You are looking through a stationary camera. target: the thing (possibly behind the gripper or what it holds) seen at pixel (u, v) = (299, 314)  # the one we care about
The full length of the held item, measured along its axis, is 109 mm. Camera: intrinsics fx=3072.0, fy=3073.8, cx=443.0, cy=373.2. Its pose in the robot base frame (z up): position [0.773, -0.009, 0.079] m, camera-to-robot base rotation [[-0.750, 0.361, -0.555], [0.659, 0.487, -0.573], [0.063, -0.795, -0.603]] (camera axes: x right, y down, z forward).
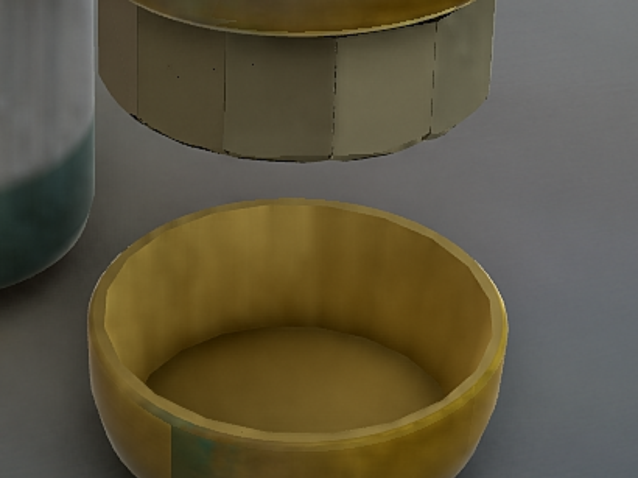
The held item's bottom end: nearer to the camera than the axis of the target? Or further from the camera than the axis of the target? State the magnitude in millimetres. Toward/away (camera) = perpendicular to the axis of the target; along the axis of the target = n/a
3.2 mm further

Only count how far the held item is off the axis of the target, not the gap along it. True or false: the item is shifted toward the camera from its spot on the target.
False

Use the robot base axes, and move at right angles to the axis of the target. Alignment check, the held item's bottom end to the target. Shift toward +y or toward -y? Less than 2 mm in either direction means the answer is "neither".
+y

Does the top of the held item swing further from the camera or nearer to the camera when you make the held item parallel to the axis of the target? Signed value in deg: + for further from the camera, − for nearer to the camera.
-7

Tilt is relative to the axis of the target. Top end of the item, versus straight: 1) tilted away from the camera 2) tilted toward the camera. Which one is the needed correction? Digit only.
2

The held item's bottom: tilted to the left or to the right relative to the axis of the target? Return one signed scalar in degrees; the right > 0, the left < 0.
1

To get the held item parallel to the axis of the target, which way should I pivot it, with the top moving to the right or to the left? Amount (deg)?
1° right

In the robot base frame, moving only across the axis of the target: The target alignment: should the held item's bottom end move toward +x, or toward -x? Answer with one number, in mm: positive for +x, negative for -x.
0.8

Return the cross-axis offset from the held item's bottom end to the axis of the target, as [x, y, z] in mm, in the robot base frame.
[0.8, 3.5, 0.0]

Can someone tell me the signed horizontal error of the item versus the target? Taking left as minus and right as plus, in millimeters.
-1.6 mm

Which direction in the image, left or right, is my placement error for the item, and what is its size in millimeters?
Left, 1.6 mm

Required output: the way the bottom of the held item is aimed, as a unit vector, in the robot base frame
[0.07, 0.10, -0.99]
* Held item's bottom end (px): (297, 79)
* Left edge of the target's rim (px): (103, 305)
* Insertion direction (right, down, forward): [-0.06, 0.80, 0.60]
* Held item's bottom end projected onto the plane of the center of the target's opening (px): (288, 300)
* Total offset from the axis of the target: 3.6 mm
